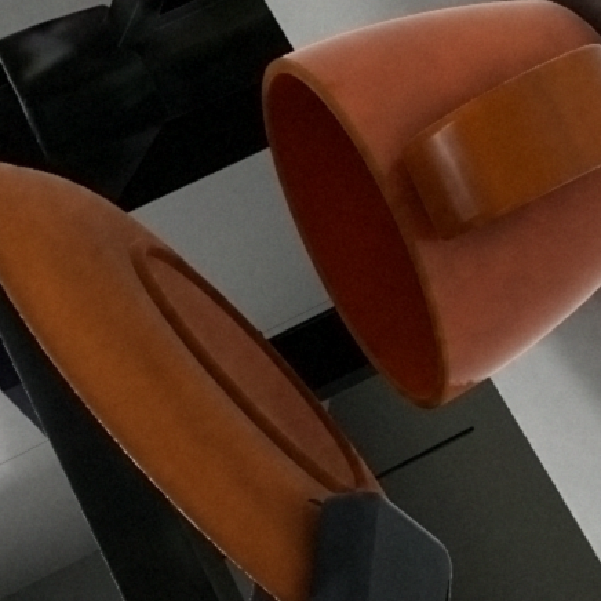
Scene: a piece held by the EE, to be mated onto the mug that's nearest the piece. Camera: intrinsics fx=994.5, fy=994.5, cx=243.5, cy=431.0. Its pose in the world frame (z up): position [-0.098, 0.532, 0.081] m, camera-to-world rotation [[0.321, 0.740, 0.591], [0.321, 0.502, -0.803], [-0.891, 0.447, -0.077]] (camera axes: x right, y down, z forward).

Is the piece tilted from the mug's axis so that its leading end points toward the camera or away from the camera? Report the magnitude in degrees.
Toward, 15°

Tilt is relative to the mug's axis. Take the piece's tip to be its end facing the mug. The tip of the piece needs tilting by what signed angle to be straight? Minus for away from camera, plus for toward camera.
-15°

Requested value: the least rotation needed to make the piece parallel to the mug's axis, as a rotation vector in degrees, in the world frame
[-4, -22, 0]

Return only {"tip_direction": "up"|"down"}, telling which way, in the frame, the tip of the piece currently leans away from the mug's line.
{"tip_direction": "up"}

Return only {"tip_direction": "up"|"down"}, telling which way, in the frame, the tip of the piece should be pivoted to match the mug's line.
{"tip_direction": "down"}
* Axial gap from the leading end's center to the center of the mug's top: 21 mm
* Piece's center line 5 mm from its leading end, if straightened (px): (230, 379)
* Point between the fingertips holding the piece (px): (363, 527)

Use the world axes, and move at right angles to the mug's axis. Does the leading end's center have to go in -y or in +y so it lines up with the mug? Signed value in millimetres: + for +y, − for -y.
-8
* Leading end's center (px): (259, 364)
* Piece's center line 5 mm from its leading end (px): (235, 386)
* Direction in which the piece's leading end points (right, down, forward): [0.73, -0.65, -0.21]
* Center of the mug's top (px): (346, 243)
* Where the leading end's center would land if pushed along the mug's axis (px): (380, 304)
